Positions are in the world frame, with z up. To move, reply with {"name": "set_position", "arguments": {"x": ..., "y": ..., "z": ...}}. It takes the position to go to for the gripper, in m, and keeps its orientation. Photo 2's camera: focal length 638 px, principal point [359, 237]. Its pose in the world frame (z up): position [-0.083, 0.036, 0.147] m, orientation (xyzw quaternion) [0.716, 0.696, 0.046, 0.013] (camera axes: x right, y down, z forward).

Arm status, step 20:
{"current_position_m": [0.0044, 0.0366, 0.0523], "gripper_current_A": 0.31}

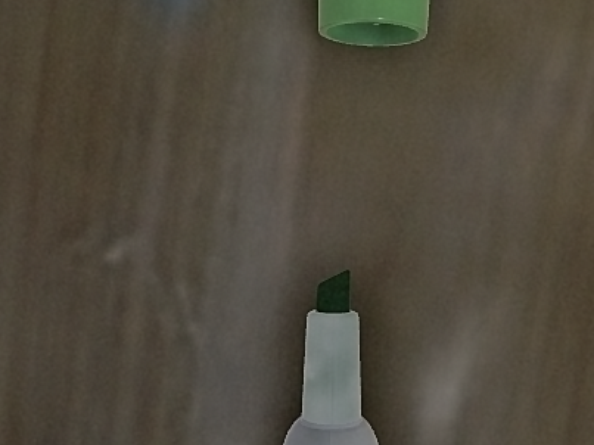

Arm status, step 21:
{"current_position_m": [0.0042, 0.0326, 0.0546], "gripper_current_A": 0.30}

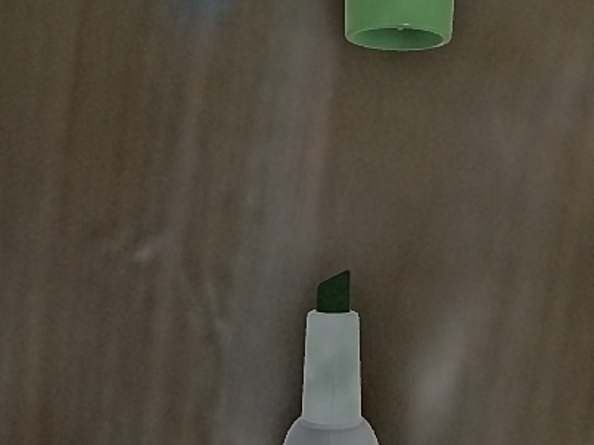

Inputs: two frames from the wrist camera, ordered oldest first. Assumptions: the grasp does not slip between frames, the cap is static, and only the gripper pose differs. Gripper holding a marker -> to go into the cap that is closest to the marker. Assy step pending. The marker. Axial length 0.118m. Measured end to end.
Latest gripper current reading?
0.30 A
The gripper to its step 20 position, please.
{"name": "set_position", "arguments": {"x": 0.0044, "y": 0.0366, "z": 0.0523}}
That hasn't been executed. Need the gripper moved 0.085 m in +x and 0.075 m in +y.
{"name": "set_position", "arguments": {"x": 0.0892, "y": 0.1076, "z": 0.0546}}
